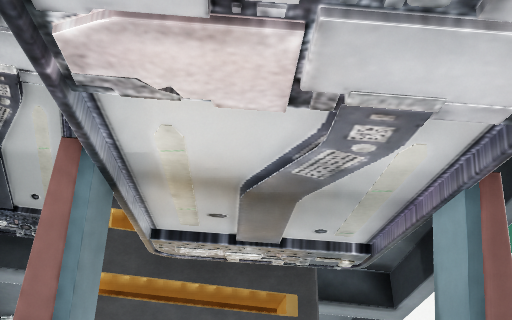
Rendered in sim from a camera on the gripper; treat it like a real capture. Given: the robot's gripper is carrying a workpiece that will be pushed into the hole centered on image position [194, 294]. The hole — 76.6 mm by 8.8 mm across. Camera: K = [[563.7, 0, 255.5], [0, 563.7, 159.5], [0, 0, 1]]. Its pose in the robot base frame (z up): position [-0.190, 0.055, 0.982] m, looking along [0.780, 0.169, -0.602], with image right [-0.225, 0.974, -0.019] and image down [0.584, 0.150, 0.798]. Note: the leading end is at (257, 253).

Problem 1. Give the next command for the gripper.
Swing the workpiece's tail end 3.8° right and 18.4° away from the camera, pivoting on its leading end. Shift the workpiece 16.1 mm left and 7.8 mm toward the camera. Then push it straight in.

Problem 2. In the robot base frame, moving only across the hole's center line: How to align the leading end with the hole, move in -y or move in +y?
-y

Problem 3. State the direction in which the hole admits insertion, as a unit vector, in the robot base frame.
[1.00, 0.00, 0.00]

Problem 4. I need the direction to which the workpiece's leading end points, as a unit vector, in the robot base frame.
[0.95, 0.16, -0.28]

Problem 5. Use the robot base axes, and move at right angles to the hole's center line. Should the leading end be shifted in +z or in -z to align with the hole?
+z
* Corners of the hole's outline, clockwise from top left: (98, 272), (286, 294), (286, 315), (94, 293)
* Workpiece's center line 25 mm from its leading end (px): (261, 238)
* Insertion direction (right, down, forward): [-0.23, 0.58, 0.78]
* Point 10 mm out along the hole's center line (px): (197, 284)
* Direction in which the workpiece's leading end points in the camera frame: [-0.05, 0.35, 0.93]
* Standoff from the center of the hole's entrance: 35.9 mm
